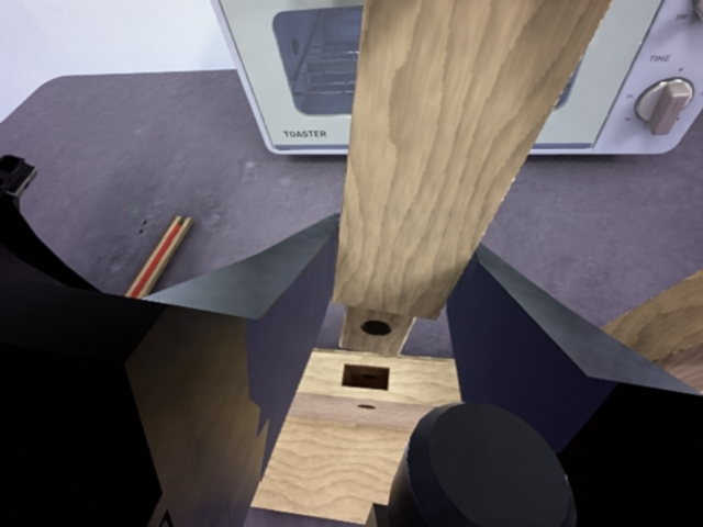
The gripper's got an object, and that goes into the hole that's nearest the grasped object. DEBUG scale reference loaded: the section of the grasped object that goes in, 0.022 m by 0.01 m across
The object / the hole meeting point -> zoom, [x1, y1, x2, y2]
[200, 140, 500, 440]
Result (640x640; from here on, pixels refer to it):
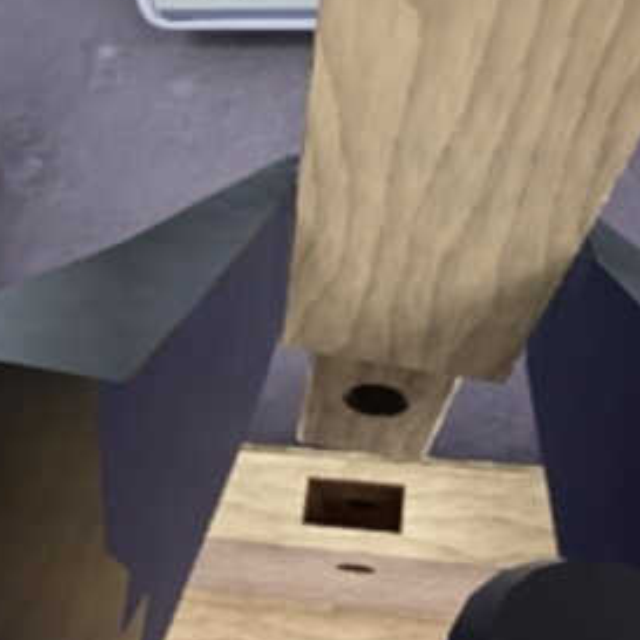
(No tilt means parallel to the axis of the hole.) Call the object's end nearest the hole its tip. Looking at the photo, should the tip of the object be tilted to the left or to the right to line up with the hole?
To the right.
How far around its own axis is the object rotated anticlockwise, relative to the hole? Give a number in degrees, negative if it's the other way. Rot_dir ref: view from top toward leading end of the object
0
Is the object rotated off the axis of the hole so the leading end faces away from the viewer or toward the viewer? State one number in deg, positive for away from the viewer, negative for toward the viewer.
-1
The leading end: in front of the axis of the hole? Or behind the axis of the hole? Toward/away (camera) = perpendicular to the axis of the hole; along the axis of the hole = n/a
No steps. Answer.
in front
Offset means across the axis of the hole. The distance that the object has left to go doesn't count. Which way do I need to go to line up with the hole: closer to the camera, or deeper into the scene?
Deeper into the scene.
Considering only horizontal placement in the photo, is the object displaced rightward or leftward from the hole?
It's displaced rightward.
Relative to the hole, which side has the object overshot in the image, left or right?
Right
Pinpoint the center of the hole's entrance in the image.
(353, 504)
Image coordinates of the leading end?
(362, 428)
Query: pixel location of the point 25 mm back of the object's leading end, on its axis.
(385, 352)
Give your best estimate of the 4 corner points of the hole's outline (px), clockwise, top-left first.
(309, 477), (404, 485), (400, 532), (302, 523)
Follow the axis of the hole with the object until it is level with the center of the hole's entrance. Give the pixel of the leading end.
(385, 529)
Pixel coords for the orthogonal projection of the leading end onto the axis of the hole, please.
(319, 397)
